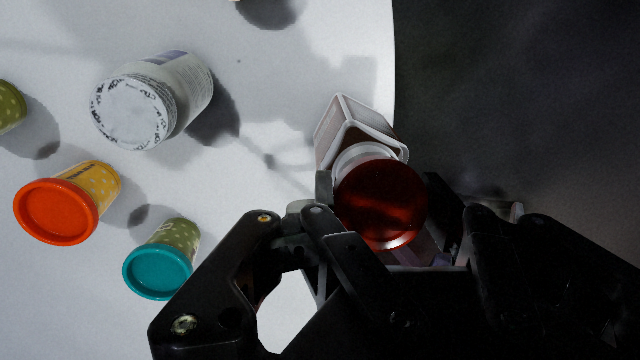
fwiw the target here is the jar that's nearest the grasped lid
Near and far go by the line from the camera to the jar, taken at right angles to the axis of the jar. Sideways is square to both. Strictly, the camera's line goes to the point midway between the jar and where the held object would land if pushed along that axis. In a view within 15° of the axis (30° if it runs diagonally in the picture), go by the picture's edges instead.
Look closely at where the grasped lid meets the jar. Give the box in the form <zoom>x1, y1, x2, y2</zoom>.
<zoom>310, 140, 450, 280</zoom>
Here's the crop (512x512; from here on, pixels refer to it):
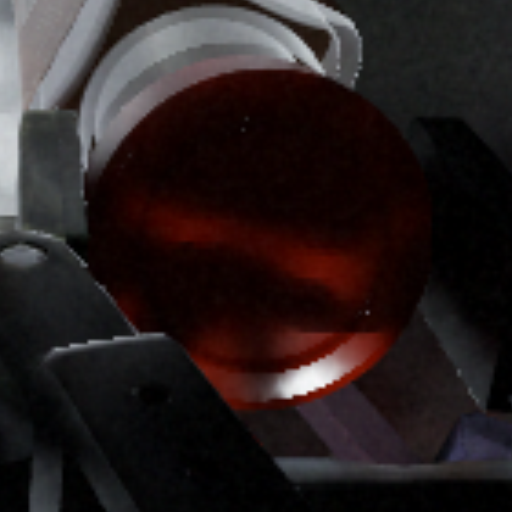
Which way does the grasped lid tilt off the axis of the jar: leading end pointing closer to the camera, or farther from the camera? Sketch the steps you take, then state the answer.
Leading end at (240, 219)
10 mm back along its center line: (256, 238)
If it were straight, that would be at (254, 258)
The difference has a component of 16.6 px closer to the camera
At about 6.73 px/mm, that's 16.6 / 6.73 = 2.5 mm
Its rear end leans asin(2.5 / 10) = 14° that way, so its leading end points farther from the camera
Final answer: Farther
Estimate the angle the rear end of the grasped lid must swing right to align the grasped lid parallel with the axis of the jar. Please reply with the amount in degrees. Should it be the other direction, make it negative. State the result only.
-6
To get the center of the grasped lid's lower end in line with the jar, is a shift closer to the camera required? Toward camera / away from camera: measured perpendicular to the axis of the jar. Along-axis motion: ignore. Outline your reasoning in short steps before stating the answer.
Leading end at (240, 219), jar at (221, 170)
Gap along the axis ≈ 10.7 mm
Pushed straight on, it lands at (226, 182)
Its miss has a component of 13.5 px farther from the camera
Scale that way ≈ 6.21 px/mm
Offset = 13.5 / 6.21 = 2.2 mm
Final answer: Yes
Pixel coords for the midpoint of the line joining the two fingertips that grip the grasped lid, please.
(233, 170)
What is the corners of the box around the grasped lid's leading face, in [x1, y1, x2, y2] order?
[76, 55, 403, 376]
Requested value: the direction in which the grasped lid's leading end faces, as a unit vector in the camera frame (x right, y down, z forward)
[-0.04, -0.18, 0.98]
